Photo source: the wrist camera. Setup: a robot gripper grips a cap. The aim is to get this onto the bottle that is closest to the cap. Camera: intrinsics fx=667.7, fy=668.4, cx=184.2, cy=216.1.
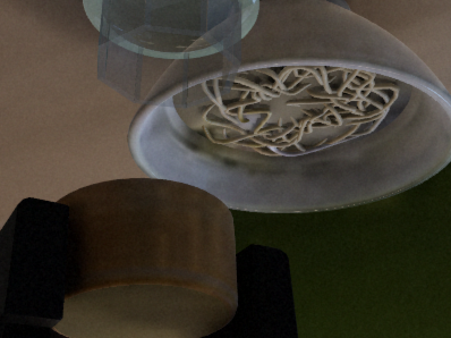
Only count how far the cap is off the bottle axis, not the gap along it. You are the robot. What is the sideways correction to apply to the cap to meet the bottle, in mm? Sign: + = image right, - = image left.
+3 mm

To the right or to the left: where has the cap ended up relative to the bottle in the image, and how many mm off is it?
To the left, 3 mm

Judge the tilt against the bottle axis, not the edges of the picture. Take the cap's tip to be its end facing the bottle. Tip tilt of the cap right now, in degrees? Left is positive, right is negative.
+5°

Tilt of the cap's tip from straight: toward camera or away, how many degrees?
Away, 8°

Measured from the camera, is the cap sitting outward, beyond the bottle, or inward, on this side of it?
Outward

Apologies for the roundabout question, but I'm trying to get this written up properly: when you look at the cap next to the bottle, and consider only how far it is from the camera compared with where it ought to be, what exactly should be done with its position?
Move it closer to the camera
